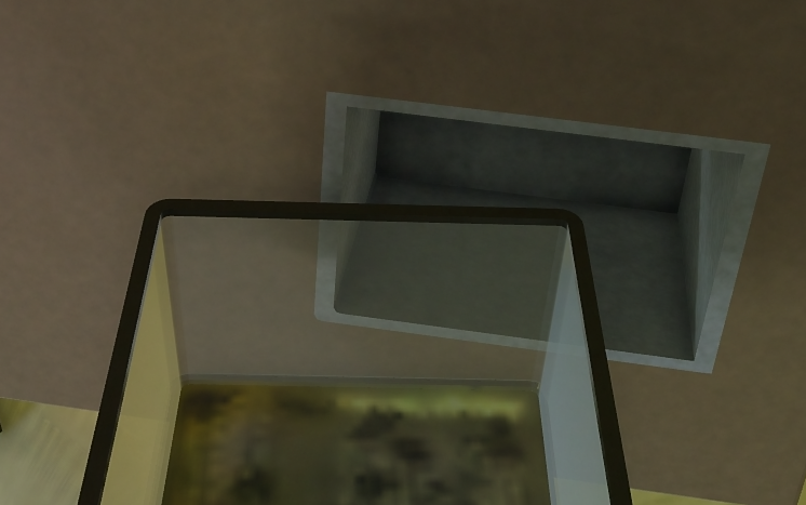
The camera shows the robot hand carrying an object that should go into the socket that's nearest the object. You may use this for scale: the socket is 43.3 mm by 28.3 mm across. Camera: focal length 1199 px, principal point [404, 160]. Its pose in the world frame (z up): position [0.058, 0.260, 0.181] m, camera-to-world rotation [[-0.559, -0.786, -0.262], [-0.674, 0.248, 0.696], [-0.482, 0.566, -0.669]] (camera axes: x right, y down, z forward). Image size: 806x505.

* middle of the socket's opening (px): [525, 238]
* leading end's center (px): [360, 297]
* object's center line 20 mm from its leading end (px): [355, 456]
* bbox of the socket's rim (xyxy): [334, 105, 745, 361]
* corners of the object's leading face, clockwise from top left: [148, 194], [575, 205], [542, 385], [171, 377]
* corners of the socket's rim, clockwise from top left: [342, 105], [745, 154], [695, 361], [334, 312]
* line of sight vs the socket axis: 34 degrees
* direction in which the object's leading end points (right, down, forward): [-0.01, -0.65, 0.76]
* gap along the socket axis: 13.8 mm
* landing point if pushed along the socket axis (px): [380, 224]
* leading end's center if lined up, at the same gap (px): [519, 313]
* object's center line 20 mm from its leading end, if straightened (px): [323, 428]

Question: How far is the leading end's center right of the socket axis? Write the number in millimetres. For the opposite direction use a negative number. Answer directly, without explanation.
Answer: -16.5

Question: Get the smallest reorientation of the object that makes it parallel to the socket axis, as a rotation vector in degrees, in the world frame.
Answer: [-1, 12, 5]

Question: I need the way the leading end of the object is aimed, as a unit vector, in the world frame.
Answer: [0.31, 0.38, -0.87]

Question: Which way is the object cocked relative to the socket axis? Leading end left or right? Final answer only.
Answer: left

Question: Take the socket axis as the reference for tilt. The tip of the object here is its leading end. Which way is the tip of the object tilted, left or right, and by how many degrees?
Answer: Left, 9 degrees

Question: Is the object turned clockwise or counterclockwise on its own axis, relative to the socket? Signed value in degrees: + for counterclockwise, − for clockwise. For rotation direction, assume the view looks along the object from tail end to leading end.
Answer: 1

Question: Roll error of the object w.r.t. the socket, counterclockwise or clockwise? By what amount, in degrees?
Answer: counterclockwise, 1 degree

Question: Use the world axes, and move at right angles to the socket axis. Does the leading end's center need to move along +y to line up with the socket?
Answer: no

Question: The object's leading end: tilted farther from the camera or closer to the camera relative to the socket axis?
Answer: closer

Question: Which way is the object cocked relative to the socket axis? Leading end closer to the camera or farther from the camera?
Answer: closer

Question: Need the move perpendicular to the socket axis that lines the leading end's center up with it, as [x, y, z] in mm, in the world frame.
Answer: [-9.9, -12.0, -5.9]
